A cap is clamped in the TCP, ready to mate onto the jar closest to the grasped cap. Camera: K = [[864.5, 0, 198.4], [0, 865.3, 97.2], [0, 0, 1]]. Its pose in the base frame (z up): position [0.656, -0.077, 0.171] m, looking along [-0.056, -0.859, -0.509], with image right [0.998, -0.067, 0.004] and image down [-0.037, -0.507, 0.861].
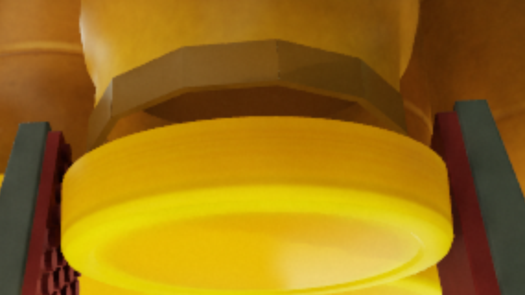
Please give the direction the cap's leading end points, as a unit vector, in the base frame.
[0.00, 0.10, -0.99]
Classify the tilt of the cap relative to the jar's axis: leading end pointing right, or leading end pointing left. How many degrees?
0°
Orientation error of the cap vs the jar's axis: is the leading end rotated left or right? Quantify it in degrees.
0°
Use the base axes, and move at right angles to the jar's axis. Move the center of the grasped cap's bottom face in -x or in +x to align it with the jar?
-x
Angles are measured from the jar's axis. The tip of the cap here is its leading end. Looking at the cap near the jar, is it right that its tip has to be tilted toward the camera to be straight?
No
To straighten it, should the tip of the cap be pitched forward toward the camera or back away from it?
The tip should be pitched back away from the camera.
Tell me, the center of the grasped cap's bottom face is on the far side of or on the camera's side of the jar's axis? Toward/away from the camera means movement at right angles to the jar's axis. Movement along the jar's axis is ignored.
Camera's side
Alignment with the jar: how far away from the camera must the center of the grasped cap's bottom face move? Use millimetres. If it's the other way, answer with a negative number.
+4.1
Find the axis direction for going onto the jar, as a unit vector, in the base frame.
[0.00, 0.00, -1.00]
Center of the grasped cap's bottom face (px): (252, 191)
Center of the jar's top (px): (247, 163)
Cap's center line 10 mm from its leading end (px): (255, 254)
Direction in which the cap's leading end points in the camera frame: [-0.01, -0.91, 0.42]
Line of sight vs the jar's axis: 64°
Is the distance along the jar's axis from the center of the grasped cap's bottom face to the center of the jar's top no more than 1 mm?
No
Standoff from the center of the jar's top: 6.9 mm
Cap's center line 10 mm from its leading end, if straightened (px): (255, 252)
